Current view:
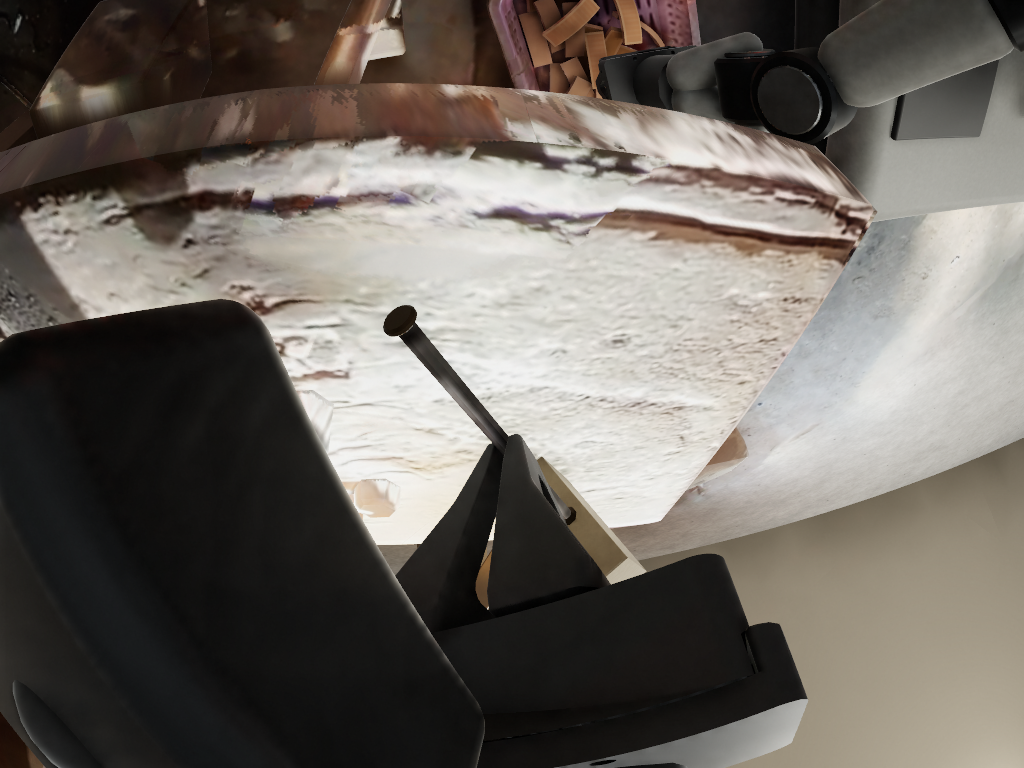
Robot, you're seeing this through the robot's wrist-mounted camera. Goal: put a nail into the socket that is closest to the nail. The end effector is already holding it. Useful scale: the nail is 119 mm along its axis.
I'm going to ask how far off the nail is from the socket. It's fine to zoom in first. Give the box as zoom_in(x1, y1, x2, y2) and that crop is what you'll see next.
zoom_in(520, 460, 620, 560)
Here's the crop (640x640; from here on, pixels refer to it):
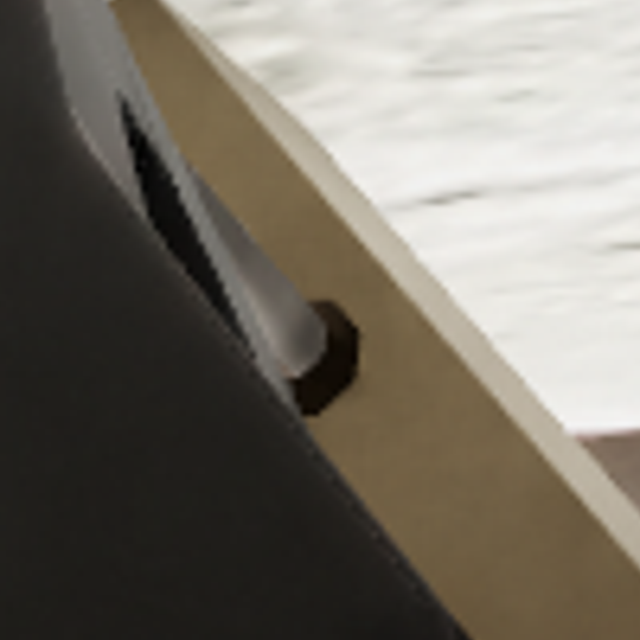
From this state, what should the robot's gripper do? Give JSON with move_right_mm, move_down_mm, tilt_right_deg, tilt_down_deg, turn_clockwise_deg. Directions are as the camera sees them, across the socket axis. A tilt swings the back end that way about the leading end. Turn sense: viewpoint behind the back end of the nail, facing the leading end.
{"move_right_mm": -5.2, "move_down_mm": -4.6, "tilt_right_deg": -4, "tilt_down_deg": 4, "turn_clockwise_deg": 0}
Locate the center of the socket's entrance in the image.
[301, 356]
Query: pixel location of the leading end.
[290, 344]
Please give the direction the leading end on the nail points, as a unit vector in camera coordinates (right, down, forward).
[0.40, 0.56, 0.72]
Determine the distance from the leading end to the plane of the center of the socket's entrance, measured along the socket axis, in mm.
15.4
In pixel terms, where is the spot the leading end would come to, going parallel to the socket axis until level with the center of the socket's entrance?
[377, 407]
